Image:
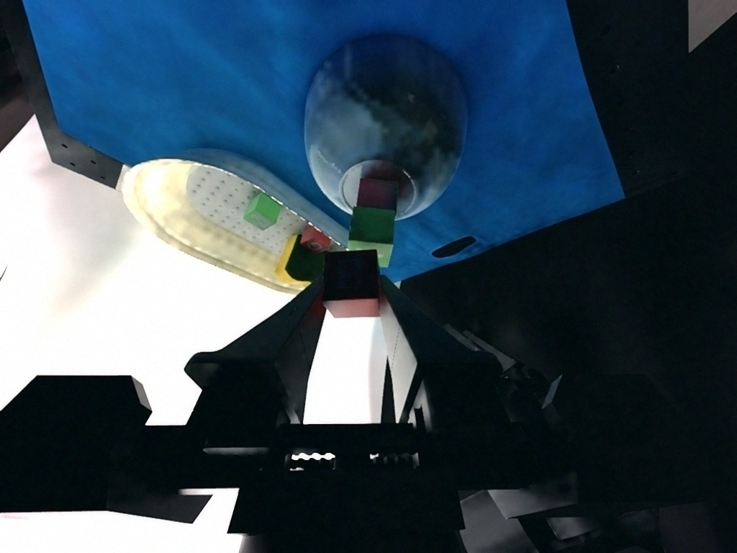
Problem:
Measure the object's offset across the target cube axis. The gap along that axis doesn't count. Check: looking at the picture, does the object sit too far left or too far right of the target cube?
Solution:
Too far left

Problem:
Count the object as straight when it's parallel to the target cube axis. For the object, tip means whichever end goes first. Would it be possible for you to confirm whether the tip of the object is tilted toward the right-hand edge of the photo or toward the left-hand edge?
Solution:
It is tilted toward the left-hand edge.

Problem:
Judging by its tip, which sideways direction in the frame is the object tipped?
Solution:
Left

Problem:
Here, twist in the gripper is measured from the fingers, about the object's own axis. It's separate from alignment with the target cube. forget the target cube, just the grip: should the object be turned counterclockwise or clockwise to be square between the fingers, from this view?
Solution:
clockwise

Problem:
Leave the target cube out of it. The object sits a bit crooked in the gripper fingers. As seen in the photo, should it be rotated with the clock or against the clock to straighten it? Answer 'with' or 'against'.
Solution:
with

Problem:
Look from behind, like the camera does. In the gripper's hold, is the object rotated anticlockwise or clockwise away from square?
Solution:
It's rotated anticlockwise by 8 degrees.

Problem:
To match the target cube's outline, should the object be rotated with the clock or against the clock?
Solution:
with

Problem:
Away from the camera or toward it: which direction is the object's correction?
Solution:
Away from the camera.

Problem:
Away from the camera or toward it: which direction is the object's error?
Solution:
Toward the camera.

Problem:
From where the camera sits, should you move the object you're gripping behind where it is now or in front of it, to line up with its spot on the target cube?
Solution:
Behind
